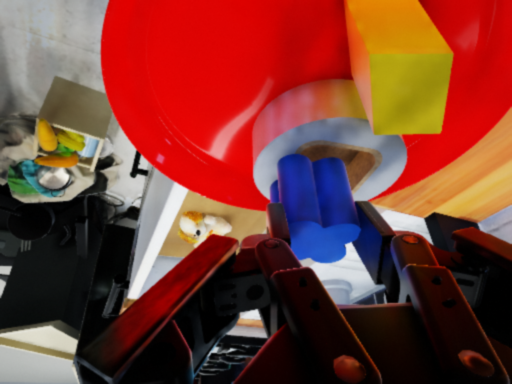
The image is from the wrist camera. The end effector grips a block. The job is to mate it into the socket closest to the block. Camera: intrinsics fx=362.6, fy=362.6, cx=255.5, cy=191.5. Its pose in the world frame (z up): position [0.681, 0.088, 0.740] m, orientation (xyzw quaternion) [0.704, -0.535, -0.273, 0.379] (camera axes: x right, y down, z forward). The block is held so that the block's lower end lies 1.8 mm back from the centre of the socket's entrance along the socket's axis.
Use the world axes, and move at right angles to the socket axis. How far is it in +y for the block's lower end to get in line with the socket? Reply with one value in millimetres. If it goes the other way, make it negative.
-10.5

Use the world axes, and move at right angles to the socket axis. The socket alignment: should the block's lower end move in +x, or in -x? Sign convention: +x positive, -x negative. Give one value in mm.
5.6

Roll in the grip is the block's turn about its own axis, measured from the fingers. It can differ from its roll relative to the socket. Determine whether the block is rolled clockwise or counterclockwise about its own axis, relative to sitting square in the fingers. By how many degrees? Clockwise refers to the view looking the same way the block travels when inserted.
clockwise, 9.8 degrees

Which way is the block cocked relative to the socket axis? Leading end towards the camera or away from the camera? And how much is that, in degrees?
away, 4.5 degrees

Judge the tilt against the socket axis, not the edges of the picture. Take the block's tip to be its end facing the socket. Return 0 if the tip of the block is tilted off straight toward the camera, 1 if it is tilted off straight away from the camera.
1

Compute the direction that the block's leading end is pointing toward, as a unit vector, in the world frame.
[-0.08, -0.02, -1.00]

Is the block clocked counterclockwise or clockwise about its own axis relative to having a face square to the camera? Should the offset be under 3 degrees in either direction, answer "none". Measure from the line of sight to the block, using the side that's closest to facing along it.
clockwise

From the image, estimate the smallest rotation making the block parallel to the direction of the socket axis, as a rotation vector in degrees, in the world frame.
[1, -5, 0]

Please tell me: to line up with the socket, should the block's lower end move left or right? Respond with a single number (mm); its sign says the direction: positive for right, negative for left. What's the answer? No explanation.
11.9

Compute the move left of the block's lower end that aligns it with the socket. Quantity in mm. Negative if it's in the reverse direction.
-11.9

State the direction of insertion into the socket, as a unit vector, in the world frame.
[0.00, 0.00, -1.00]

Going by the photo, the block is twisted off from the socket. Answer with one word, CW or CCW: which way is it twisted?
CCW

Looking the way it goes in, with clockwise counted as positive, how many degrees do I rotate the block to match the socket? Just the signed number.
+6.1

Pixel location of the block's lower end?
(306, 179)

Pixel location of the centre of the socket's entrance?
(328, 173)

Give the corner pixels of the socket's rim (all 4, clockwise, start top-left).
(307, 141), (383, 155), (345, 198), (279, 189)

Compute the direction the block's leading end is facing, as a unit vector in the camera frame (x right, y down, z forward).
[-0.03, -0.78, 0.63]

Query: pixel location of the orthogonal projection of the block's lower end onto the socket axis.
(328, 175)

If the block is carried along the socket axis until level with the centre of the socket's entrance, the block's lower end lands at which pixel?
(305, 176)
